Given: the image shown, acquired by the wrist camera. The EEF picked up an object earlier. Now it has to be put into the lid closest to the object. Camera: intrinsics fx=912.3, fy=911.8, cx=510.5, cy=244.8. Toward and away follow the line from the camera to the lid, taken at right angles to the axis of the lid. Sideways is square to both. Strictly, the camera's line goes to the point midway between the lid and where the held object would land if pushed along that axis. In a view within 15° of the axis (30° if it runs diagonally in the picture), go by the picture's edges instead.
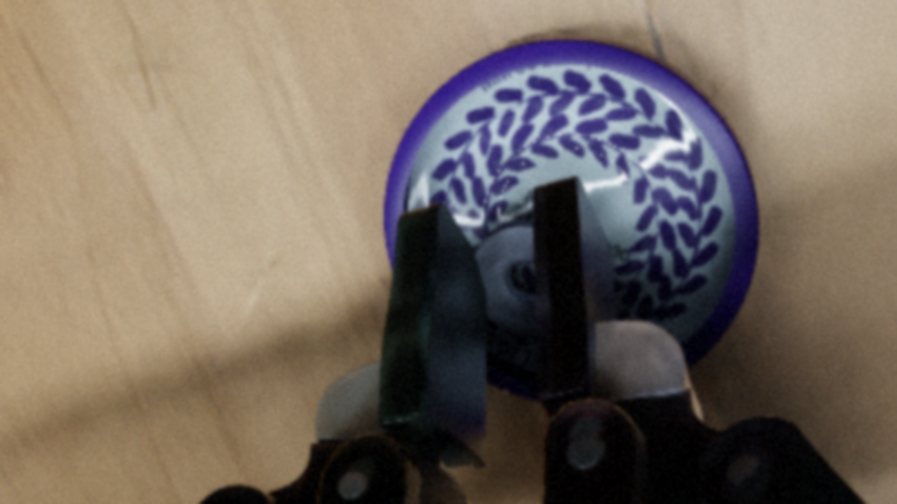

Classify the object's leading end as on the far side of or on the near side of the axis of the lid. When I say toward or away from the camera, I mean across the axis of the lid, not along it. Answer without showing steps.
far side
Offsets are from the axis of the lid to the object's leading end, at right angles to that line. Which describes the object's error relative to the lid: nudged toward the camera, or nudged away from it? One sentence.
It's nudged away from the camera.
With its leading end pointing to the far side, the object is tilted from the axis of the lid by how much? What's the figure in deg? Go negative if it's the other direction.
-3.6
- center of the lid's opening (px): x=563, y=233
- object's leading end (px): x=530, y=276
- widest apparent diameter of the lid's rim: 335 px
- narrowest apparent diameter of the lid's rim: 319 px
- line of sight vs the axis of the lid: 16.9°
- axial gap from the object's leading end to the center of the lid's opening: 4.4 mm
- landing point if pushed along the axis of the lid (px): x=534, y=268
